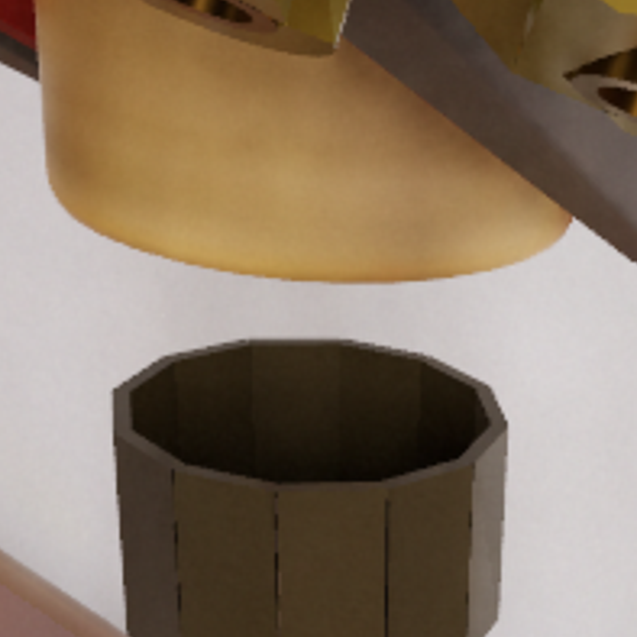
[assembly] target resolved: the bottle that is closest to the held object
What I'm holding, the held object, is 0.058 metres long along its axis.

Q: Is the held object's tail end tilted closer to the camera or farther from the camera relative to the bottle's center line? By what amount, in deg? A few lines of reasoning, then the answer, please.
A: Lower end at (318, 203)
10 mm back along its center line: (320, 62)
If it were straight, that would be at (317, 62)
The difference has a component of 0.1 px farther from the camera
At about 3.44 px/mm, that's 0.1 / 3.44 = 0.0 mm
Its tail end leans asin(0.0 / 10) = 0° that way
Answer: 0 degrees
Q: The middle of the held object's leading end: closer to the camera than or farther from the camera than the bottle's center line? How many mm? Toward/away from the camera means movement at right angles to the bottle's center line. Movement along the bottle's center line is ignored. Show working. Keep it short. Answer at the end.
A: Lower end at (318, 203), bottle at (310, 407)
Gap along the axis ≈ 18.8 mm
Pushed straight on, it lands at (320, 440)
Its miss has a component of 32.6 px closer to the camera
Scale that way ≈ 5.08 px/mm
Offset = 32.6 / 5.08 = 6.4 mm
Answer: 6.4 mm closer
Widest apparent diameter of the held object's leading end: 523 px
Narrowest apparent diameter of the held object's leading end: 156 px
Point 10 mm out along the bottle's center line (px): (309, 289)
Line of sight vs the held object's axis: 73 degrees
